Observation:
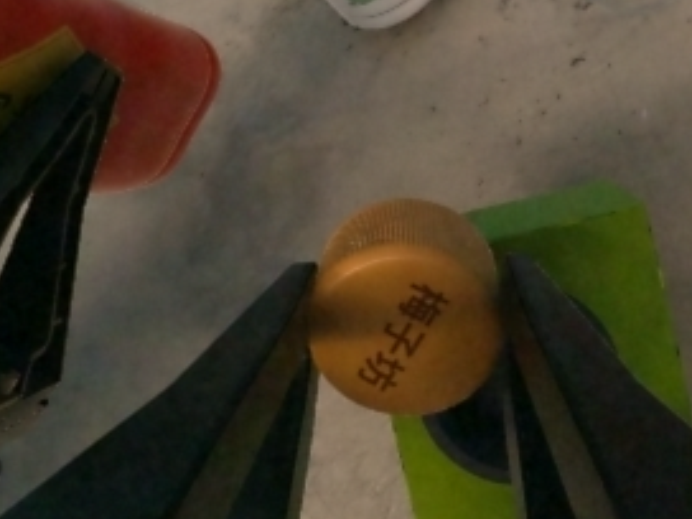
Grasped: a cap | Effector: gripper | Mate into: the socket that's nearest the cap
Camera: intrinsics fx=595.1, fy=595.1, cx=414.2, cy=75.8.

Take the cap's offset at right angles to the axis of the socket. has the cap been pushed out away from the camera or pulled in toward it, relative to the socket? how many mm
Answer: pulled in toward the camera, 25.3 mm
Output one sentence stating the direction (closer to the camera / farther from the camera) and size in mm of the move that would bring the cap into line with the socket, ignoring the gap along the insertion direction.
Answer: Move it 25.3 mm farther from the camera.
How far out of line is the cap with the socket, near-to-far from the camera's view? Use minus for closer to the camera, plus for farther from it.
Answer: -25.3 mm
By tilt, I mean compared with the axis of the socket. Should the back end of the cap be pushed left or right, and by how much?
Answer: Right, 3°
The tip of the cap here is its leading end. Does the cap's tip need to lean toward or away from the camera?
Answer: It needs to lean away from the camera.
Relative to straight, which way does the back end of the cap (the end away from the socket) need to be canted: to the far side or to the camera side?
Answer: Camera side
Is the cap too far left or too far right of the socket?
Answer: left
